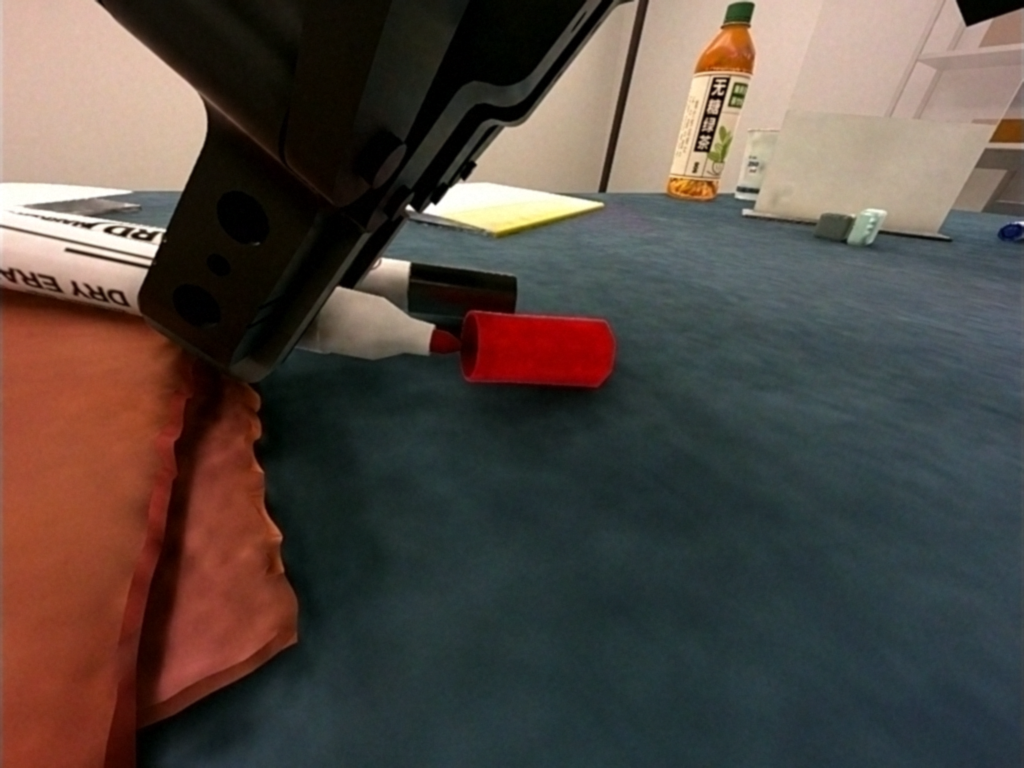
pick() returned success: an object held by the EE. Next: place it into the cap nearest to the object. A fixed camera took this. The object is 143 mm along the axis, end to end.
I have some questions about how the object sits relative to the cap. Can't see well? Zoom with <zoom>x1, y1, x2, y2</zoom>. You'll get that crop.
<zoom>270, 230, 500, 460</zoom>
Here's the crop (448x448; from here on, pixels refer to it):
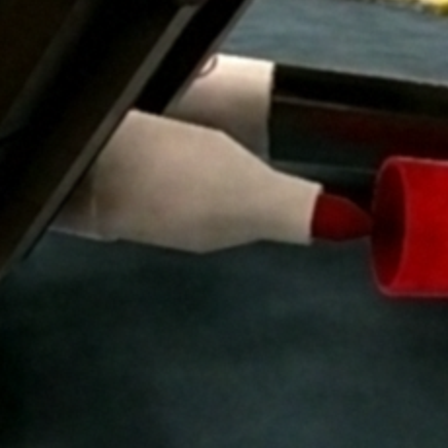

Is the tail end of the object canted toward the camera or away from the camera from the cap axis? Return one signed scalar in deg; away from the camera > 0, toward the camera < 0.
19

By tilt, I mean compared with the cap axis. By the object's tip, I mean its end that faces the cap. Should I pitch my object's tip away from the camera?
Yes.

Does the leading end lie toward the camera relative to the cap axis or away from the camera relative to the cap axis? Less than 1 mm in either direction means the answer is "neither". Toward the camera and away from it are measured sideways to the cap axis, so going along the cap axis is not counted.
neither

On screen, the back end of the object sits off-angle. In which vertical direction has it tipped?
Up
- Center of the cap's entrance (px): [387, 225]
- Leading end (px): [372, 227]
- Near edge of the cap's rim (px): [405, 226]
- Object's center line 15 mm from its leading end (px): [230, 197]
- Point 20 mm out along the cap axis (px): [187, 214]
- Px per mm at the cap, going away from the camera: 2.5
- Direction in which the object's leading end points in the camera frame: [0.98, 0.20, 0.08]
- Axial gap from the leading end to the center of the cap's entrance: 1.7 mm
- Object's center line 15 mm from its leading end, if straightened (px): [223, 219]
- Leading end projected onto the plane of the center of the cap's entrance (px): [387, 228]
